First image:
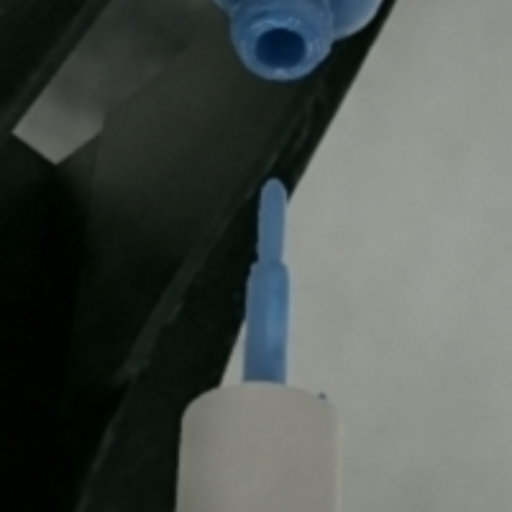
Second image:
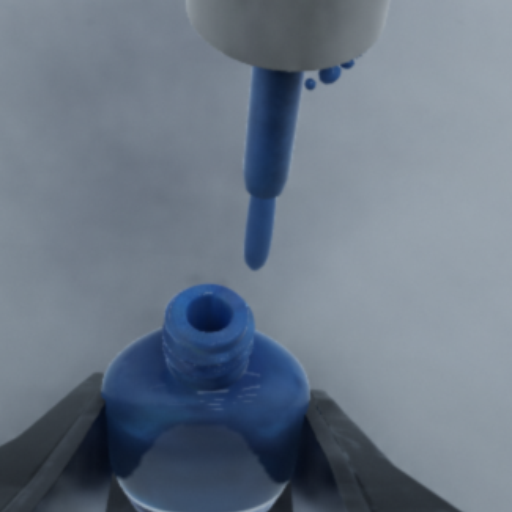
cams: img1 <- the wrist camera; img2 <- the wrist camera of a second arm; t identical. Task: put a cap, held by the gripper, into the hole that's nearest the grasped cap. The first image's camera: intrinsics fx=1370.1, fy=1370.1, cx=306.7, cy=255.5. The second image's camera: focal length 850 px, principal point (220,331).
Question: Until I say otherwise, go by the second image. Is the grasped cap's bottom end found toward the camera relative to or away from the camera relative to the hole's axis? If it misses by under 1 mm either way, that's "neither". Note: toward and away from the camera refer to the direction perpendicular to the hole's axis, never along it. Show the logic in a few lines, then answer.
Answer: The second image: leading end at (254,266), hole at (209,312)
The first image: leading end at (274,182), hole at (280,48)
Let g be the gap along the axis, d the offset away from the second image's camera, and s the offset to the right in the second image
s ≈ 5.2 mm
In the second image it looks 5.8 mm out along the axis: 0.6 g + 0.8 d - 0.03 s = 5.8
In the first image it looks 15.9 mm out along the axis: 0.66 g - 0.48 d + 0.58 s = 15.9
Solving: g = 16.1 mm, d = -4.7 mm
=> Toward
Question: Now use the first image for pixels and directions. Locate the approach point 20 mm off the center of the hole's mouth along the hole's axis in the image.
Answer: (277,165)
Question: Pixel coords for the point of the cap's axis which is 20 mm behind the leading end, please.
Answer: (267,315)
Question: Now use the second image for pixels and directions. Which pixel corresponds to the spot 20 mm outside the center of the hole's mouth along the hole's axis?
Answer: (215,209)
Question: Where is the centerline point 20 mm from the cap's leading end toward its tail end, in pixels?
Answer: (270,137)
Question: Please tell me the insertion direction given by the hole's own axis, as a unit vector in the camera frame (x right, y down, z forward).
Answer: [-0.05, 0.58, 0.81]
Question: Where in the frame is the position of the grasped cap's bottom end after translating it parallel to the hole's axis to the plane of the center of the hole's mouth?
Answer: (245,344)
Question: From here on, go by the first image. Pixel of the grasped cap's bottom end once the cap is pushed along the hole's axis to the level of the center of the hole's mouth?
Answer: (276,90)
